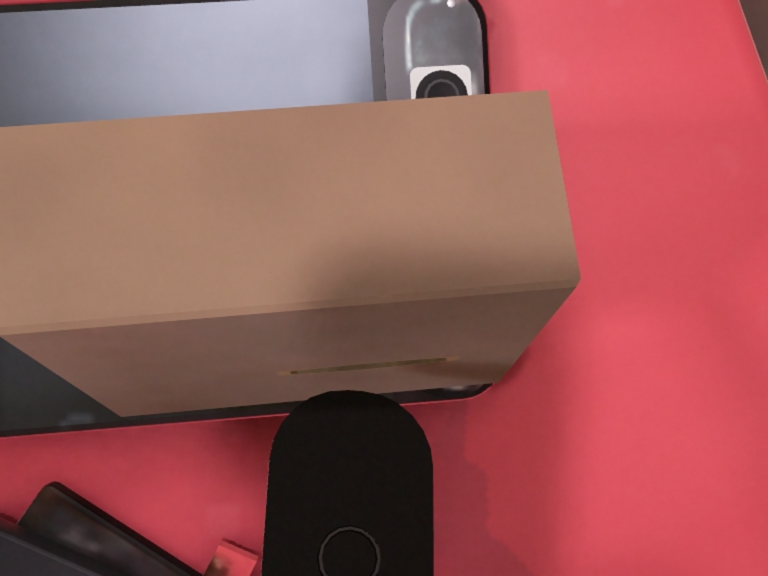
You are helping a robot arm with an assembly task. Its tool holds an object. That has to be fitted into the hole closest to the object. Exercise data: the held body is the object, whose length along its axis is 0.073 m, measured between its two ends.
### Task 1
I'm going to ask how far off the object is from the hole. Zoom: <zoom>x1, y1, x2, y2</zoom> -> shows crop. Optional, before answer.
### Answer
<zoom>200, 186, 590, 576</zoom>
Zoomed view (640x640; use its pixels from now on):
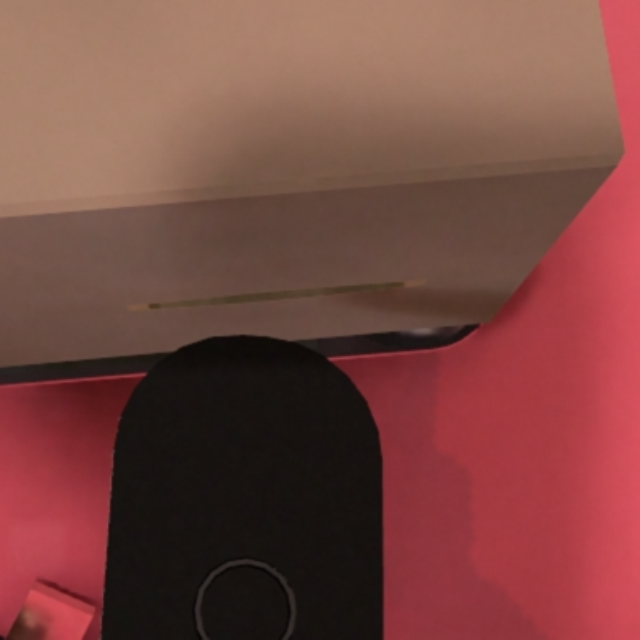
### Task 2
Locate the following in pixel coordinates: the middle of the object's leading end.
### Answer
(252, 337)
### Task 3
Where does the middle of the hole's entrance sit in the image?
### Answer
(277, 295)
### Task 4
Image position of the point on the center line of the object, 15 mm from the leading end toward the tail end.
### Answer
(245, 567)
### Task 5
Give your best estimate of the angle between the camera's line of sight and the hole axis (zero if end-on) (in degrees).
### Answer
77.6°
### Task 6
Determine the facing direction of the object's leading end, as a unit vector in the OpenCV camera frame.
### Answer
[0.02, -0.92, 0.40]
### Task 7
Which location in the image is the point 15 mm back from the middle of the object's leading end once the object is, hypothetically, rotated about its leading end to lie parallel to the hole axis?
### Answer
(273, 568)
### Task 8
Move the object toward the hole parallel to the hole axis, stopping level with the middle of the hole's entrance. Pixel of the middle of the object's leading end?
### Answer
(247, 273)
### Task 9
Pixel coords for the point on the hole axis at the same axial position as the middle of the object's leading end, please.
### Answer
(283, 355)
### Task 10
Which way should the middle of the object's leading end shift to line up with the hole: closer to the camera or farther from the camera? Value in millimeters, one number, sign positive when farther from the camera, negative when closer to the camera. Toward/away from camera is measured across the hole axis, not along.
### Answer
7.9
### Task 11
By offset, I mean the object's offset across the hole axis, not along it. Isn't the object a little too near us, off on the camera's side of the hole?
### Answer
Yes
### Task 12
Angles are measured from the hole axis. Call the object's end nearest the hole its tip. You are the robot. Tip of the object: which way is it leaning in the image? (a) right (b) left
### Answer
a
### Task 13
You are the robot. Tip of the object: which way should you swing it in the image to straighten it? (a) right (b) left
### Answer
b
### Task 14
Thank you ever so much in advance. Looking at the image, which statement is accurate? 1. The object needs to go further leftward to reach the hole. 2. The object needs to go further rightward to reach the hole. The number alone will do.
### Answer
2
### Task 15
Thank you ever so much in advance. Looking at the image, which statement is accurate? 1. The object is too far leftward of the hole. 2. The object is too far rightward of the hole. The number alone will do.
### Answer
1
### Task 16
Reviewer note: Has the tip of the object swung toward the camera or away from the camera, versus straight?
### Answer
The tip has swung 6.1° away from the camera.
